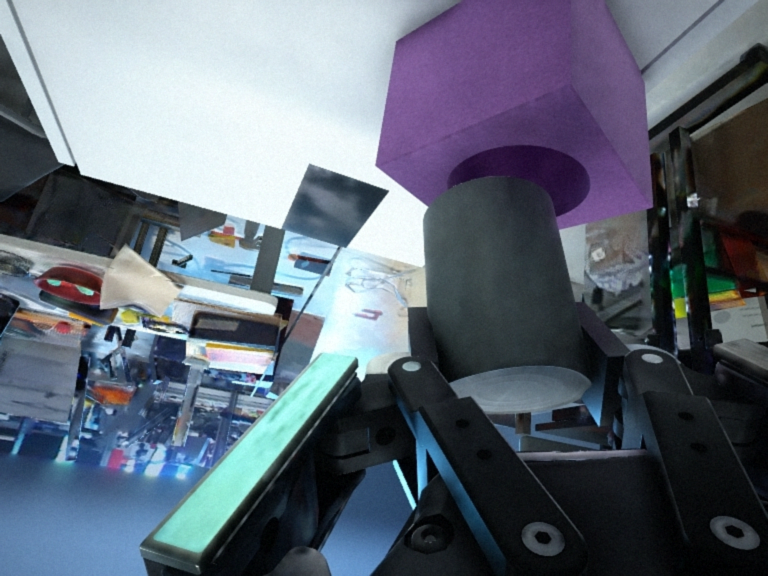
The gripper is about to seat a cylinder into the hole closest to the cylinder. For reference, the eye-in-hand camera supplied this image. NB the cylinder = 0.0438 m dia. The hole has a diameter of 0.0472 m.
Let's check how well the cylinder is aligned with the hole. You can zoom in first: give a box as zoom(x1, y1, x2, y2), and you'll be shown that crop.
zoom(300, 80, 680, 460)
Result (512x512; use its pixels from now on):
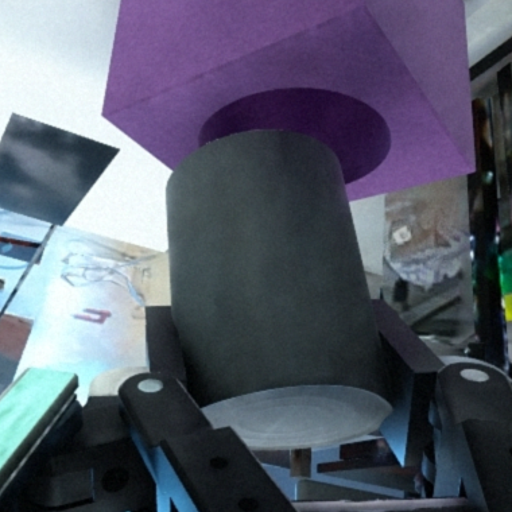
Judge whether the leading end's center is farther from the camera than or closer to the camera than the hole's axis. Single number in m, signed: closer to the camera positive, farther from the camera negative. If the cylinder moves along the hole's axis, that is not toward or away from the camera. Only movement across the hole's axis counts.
-0.0004
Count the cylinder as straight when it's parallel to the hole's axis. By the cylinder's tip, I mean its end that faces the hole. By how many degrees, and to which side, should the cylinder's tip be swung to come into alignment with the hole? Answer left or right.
10 degrees, right
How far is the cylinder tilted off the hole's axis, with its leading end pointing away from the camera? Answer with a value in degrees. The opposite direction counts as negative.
6
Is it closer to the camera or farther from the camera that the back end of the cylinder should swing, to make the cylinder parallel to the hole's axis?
Farther
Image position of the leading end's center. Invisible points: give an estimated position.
[251, 185]
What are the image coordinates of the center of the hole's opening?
[291, 146]
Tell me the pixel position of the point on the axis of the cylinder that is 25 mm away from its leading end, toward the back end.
[263, 270]
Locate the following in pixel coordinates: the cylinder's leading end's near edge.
[250, 127]
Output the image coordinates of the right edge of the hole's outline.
[390, 148]
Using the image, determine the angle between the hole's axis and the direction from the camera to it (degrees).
56
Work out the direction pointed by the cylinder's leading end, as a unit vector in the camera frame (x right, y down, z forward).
[-0.02, -0.87, 0.50]
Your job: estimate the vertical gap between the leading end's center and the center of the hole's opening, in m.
0.0115
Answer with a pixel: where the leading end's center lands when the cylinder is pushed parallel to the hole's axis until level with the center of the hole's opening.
[254, 147]
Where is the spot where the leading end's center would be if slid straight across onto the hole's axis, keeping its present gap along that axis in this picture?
[289, 185]
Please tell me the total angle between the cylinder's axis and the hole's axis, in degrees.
12
